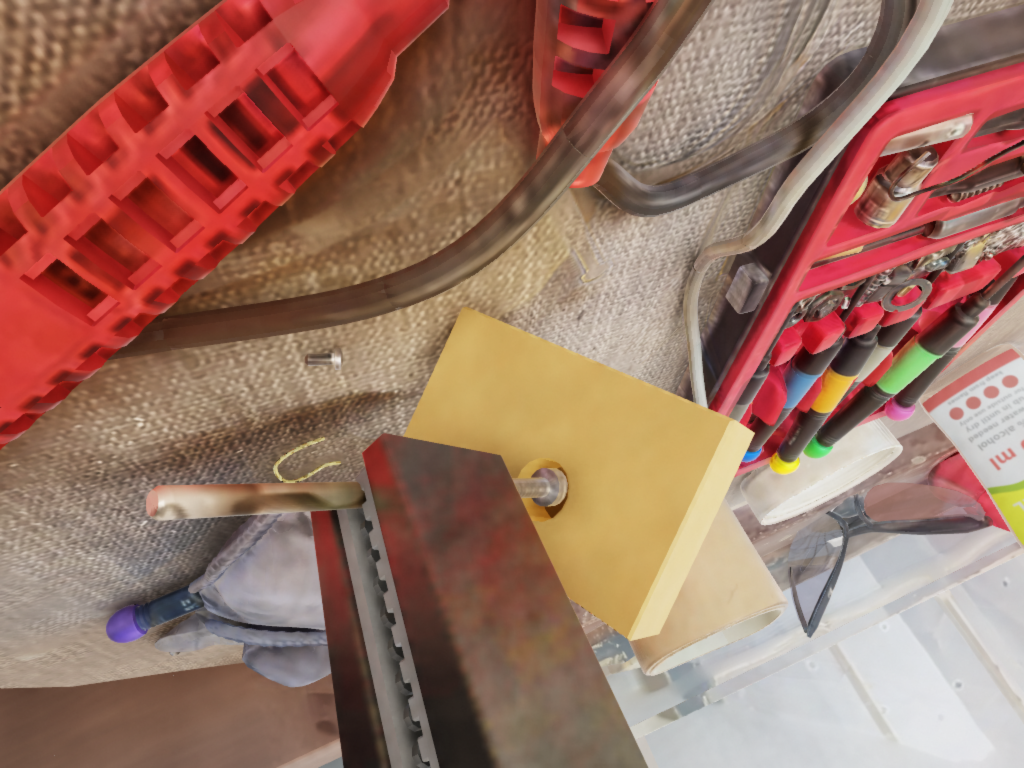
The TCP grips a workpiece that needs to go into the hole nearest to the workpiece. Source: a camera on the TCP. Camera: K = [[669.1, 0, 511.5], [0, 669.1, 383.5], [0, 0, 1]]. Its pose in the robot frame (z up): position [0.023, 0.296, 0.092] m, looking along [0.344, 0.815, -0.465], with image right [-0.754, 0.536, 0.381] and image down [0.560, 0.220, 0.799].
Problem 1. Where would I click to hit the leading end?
(555, 486)
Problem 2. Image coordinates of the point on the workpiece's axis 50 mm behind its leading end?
(339, 495)
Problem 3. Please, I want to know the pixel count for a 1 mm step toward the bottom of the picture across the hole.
5.0
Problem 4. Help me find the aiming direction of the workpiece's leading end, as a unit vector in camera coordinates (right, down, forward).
[0.62, 0.10, 0.78]
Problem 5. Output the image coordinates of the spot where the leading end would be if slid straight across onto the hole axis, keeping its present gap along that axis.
(525, 486)
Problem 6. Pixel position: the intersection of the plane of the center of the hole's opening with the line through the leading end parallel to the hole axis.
(570, 489)
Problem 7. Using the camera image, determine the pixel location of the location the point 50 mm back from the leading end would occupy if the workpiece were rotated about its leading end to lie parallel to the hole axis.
(367, 450)
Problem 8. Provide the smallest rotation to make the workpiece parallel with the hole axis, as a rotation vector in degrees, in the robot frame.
[3, 0, -8]
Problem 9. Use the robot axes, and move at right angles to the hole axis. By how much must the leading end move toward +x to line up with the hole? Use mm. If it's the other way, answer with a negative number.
5.7
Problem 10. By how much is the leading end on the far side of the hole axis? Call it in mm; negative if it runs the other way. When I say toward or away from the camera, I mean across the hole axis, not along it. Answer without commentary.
-6.5
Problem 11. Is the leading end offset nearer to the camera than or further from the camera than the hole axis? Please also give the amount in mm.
Nearer, 6.5 mm
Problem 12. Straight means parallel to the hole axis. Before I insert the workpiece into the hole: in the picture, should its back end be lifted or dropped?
Lifted
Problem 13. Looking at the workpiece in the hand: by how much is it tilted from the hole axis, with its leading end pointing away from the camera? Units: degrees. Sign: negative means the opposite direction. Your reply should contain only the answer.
-4
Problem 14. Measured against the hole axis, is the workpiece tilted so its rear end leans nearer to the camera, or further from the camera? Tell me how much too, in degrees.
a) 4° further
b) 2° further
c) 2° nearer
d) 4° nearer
a
